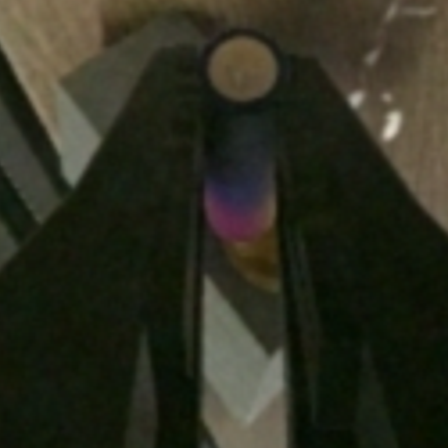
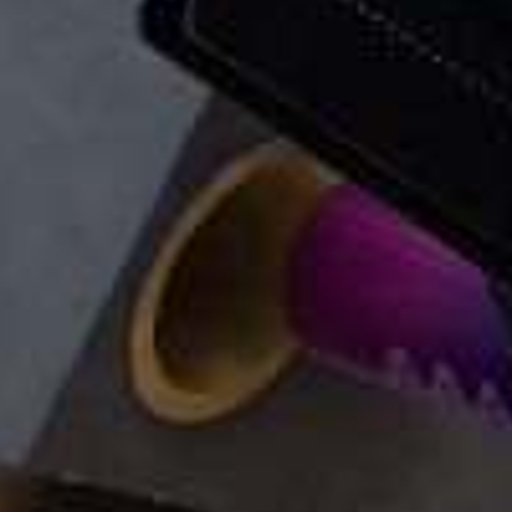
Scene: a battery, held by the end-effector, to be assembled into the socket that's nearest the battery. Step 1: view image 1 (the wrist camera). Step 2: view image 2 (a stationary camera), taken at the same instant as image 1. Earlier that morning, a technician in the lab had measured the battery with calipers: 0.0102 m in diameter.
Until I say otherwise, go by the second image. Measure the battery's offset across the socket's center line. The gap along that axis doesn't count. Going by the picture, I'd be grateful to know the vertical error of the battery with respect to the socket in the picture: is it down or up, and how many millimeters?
Up, 3 mm
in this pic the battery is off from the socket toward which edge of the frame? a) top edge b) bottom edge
a
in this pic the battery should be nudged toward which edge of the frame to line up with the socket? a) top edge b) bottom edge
b
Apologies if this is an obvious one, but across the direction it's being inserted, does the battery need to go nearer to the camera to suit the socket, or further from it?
nearer
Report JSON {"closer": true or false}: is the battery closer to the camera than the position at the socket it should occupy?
{"closer": false}
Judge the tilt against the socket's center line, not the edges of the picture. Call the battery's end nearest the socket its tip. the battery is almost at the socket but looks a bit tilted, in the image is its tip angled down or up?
its tip is angled down.
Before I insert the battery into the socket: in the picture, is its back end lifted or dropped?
Lifted
